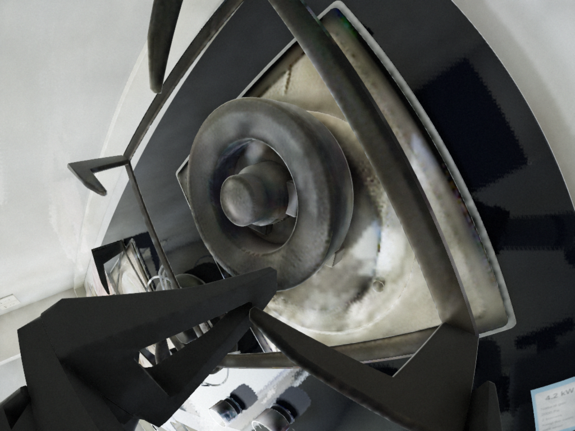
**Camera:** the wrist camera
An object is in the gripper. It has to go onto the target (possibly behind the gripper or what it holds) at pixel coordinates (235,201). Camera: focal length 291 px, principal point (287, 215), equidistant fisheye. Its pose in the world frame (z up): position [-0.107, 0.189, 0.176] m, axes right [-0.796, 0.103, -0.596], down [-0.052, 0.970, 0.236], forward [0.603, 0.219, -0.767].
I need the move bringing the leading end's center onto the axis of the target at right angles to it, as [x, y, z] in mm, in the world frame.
[-7.2, -6.5, 0.0]
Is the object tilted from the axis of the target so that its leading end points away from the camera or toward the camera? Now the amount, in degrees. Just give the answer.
away, 1.2 degrees
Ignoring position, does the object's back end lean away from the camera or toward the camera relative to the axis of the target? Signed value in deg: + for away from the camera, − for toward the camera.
-1.2
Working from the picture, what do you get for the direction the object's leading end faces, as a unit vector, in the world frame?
[0.02, 0.01, -1.00]
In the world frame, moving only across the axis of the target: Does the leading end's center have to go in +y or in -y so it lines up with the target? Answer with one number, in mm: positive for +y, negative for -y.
-6.5
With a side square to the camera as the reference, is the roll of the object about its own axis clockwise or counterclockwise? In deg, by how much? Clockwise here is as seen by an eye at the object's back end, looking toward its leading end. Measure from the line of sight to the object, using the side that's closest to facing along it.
counterclockwise, 12.7 degrees
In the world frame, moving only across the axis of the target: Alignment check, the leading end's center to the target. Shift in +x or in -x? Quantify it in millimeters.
-x, 7.2 mm
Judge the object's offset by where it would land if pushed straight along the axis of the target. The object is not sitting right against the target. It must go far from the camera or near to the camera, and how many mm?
Near to the camera, by 8.4 mm.
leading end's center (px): (224, 212)
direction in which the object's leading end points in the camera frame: [0.58, -0.23, 0.78]
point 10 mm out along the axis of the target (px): (222, 205)
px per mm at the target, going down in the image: 1.6
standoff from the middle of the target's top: 3.7 mm
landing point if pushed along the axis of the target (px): (228, 211)
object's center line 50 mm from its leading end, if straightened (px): (154, 235)
